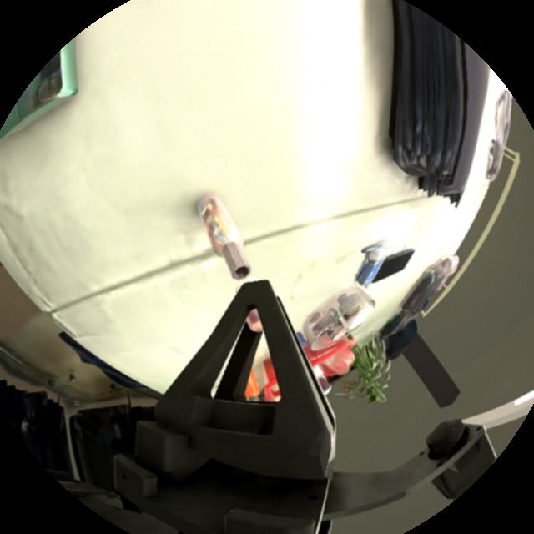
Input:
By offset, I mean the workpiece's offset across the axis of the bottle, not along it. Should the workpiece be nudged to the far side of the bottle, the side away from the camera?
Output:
No
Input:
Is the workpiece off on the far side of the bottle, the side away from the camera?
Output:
Yes
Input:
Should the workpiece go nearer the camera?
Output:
Yes
